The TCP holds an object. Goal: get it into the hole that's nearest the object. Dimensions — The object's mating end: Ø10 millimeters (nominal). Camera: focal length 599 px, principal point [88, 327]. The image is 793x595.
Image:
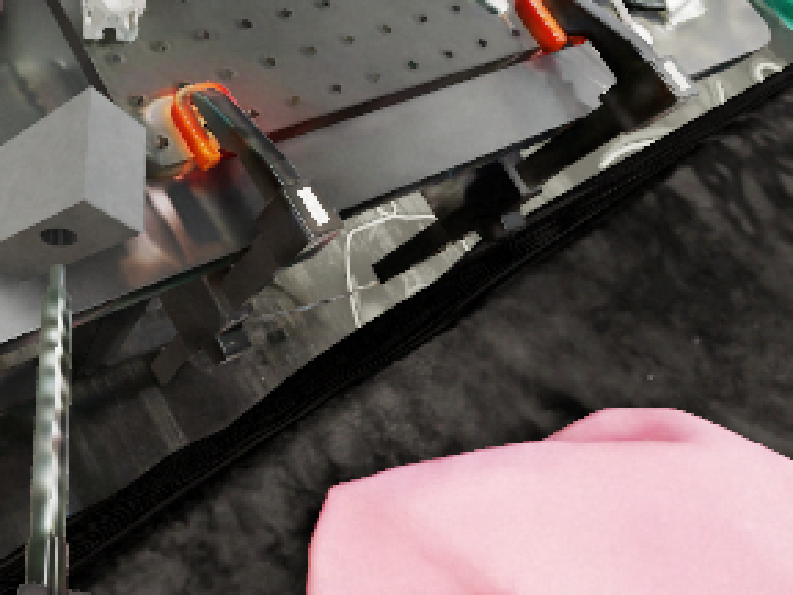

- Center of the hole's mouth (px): [58, 237]
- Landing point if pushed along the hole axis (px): [60, 232]

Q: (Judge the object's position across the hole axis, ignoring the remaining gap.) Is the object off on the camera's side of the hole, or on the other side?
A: the camera's side

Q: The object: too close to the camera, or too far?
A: Too close
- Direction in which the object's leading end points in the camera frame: [0.00, -0.82, 0.57]

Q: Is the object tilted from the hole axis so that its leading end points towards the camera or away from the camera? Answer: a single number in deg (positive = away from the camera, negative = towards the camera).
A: 15
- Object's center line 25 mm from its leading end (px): [55, 328]
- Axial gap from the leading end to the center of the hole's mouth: 14.9 mm

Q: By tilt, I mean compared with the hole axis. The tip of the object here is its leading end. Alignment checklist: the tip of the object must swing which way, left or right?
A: right
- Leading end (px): [57, 270]
